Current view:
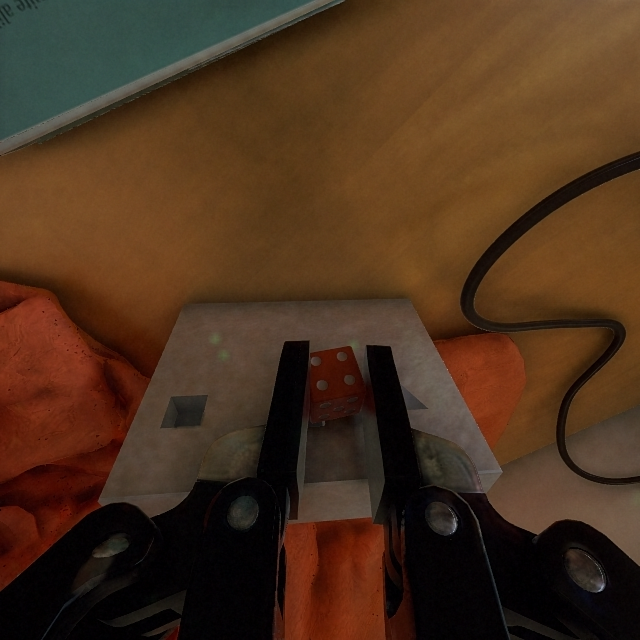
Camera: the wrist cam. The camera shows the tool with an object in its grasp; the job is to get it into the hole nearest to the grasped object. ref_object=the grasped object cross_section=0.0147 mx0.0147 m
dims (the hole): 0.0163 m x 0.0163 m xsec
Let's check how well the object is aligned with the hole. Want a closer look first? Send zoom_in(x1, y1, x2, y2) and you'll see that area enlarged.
zoom_in(260, 320, 440, 500)
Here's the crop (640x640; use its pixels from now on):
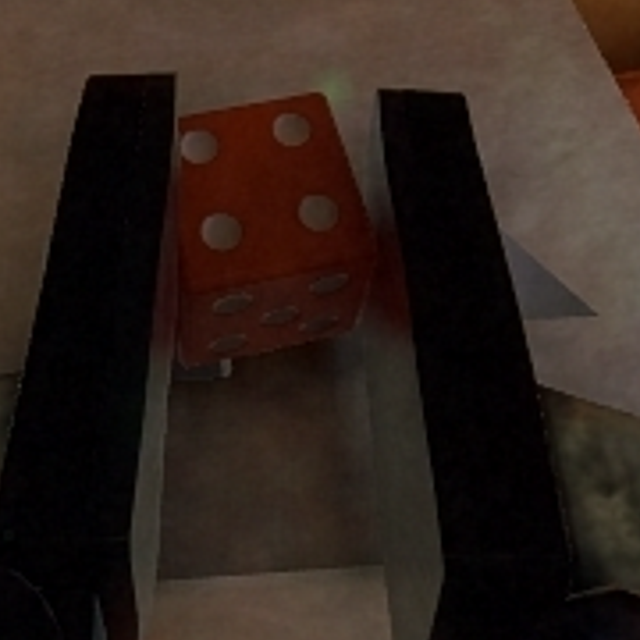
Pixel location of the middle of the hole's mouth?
(132, 302)
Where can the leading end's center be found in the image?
(248, 270)
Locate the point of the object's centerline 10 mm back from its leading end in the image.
(255, 213)
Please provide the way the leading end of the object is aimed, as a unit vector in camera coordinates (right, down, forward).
[-0.03, 0.63, 0.78]
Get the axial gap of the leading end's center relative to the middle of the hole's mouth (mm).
7 mm
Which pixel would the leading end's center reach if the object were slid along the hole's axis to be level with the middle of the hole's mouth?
(244, 317)
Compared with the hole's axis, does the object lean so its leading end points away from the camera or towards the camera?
away
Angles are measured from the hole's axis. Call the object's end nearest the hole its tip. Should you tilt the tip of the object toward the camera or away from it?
toward
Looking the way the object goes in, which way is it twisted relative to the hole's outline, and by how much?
Counterclockwise, 9°
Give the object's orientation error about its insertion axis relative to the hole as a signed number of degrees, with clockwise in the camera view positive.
-9°
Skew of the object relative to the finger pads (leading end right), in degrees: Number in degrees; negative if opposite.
-2
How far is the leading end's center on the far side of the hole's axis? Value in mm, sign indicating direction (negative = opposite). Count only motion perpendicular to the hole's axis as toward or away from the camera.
-1
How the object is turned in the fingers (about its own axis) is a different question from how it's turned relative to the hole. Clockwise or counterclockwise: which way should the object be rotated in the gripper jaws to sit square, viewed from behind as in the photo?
Clockwise
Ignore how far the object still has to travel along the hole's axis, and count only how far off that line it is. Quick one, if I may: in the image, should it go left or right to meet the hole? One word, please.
left
